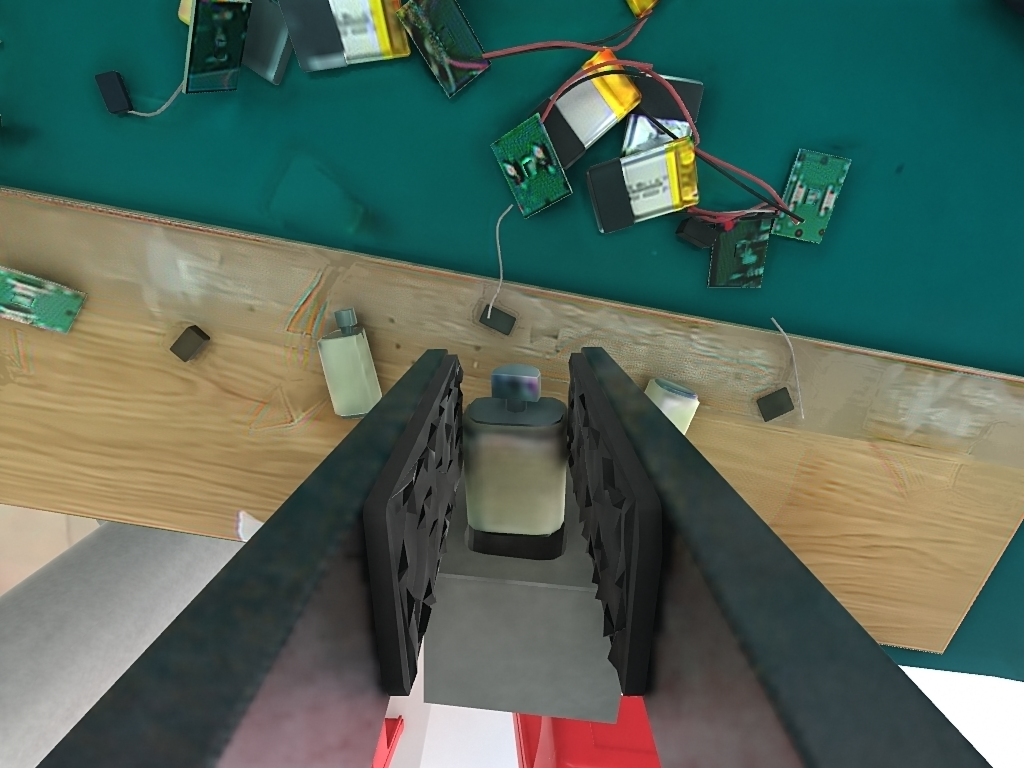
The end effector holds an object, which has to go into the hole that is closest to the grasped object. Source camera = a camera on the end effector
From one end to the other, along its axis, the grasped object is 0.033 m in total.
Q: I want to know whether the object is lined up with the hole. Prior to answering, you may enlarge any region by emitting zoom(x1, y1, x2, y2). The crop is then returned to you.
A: zoom(360, 290, 690, 620)
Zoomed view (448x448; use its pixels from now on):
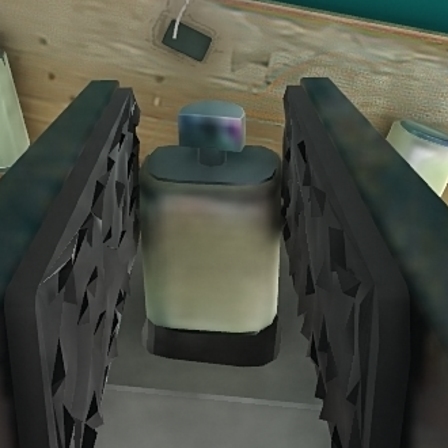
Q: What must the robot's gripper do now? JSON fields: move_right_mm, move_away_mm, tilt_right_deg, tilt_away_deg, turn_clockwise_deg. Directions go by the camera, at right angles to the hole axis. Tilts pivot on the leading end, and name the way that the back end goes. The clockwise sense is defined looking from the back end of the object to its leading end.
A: {"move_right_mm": 0.3, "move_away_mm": -2.0, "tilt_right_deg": 4, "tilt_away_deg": 6, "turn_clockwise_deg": 0}
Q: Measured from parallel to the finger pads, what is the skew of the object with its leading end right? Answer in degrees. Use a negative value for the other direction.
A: -1
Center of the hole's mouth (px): (212, 333)
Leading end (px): (212, 311)
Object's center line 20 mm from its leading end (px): (211, 200)
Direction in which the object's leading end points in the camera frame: [0.01, 0.92, 0.40]
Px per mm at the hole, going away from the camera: 4.0
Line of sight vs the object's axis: 50°
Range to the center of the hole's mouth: 10.3 cm
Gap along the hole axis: 2.5 mm
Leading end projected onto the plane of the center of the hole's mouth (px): (211, 325)
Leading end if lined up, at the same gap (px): (213, 319)
